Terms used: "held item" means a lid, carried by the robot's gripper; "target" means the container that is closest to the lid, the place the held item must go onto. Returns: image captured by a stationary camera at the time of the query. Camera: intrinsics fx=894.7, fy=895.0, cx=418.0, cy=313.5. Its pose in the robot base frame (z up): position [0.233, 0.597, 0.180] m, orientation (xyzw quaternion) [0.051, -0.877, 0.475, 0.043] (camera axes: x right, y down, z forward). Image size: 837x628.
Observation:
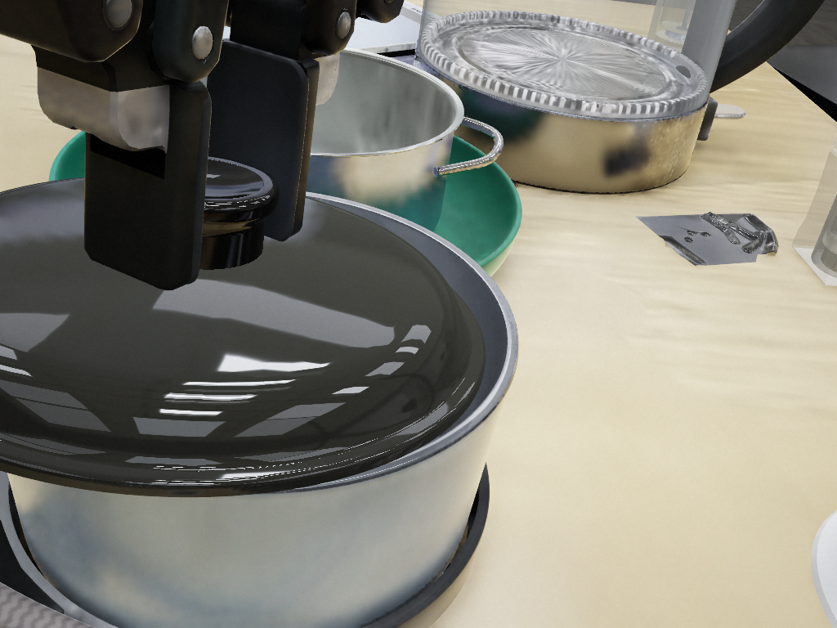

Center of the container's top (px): (260, 302)
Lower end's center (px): (192, 309)
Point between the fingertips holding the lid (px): (199, 247)
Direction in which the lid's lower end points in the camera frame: [-0.16, 0.89, 0.43]
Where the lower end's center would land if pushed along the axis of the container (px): (193, 357)
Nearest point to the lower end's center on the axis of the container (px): (262, 257)
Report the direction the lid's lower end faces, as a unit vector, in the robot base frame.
[0.04, 0.13, -0.99]
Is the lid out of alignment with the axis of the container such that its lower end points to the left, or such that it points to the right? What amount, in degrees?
Left, 3.6 degrees
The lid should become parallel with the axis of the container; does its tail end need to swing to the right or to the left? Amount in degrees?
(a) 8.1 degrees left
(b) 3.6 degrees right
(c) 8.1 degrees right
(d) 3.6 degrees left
d
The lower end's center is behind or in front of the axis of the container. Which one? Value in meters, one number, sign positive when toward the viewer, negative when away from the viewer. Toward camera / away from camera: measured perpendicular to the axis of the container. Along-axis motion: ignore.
0.022
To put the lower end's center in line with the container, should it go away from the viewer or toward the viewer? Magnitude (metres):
Away, 0.022 m
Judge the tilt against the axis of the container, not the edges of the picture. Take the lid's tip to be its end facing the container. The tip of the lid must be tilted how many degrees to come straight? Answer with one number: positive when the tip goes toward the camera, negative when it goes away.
-7.0°
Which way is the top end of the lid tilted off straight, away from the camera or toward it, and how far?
Away from the camera, 7.0 degrees
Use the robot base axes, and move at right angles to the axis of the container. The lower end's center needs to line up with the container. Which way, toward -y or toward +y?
-y
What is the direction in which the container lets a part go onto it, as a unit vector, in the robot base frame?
[0.00, 0.00, -1.00]
